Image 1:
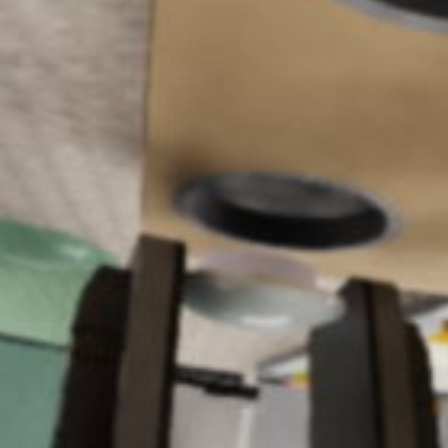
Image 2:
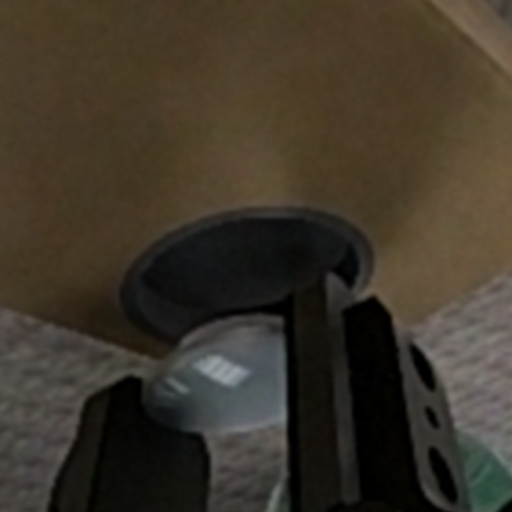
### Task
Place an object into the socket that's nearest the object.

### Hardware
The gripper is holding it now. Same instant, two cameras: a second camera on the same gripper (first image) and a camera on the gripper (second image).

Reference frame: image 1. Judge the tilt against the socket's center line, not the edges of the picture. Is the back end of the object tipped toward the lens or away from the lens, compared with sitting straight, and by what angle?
Away from the lens, 2°
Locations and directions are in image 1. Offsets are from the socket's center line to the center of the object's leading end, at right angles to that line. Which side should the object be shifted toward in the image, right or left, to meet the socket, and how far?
Right, 4 mm
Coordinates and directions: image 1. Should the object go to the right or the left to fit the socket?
It should go to the right.
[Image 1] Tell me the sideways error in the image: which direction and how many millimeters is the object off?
Left, 4 mm
